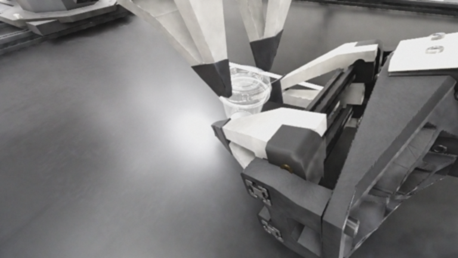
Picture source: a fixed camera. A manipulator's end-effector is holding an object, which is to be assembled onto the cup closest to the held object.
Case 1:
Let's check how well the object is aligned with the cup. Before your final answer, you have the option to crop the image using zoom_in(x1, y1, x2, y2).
zoom_in(200, 50, 300, 150)
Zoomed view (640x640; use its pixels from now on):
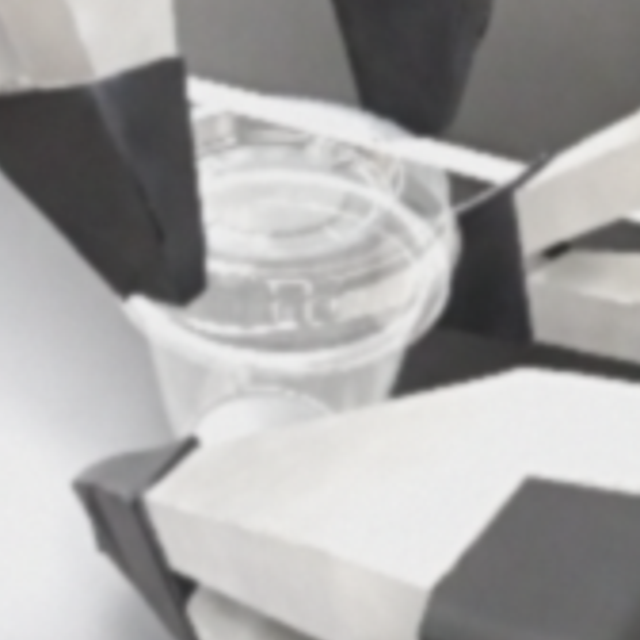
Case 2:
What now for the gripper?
Move the object 1.3 mm to the right and 2.0 mm toward the viewer. Then slide it straight on.
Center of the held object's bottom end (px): x=271, y=226
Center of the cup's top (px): x=280, y=257
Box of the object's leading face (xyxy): [88, 135, 459, 340]
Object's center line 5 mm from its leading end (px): x=273, y=191
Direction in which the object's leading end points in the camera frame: [0.01, 0.69, 0.72]
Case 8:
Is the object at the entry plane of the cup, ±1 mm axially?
No
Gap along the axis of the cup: 3.4 mm
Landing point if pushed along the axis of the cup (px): x=270, y=248
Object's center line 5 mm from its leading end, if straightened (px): x=273, y=191
